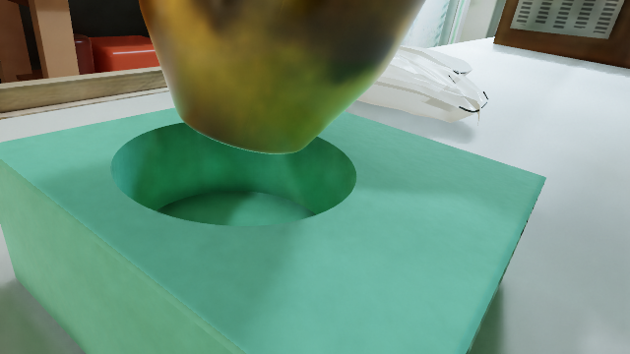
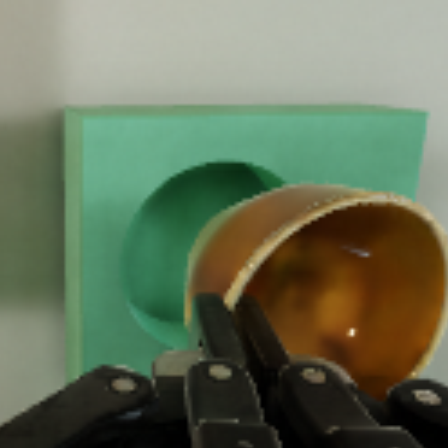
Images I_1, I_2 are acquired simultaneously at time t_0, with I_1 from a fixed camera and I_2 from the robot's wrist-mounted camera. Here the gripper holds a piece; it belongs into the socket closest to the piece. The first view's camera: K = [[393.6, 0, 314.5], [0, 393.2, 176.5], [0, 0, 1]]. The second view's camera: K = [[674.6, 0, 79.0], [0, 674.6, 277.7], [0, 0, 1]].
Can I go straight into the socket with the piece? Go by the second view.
No. Swing the piece's back end 11° left and 6° up in the image, pivoting on its leading end. Move the piece 3.8 mm left and 3.6 mm down in the image. Then guide it straight in.
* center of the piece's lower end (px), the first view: [242, 129]
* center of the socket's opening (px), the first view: [241, 159]
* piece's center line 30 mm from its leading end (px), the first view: [271, 23]
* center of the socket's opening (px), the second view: [218, 261]
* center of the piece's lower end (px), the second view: [237, 256]
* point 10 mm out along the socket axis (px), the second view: [228, 270]
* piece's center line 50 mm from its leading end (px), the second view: [339, 326]
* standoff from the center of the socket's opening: 7.0 mm
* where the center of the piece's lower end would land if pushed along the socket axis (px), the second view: [230, 251]
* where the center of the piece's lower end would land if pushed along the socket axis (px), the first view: [241, 151]

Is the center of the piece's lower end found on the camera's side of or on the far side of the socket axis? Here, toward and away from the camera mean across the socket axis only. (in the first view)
far side

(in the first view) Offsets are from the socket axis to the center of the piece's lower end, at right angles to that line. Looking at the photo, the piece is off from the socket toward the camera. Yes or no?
No
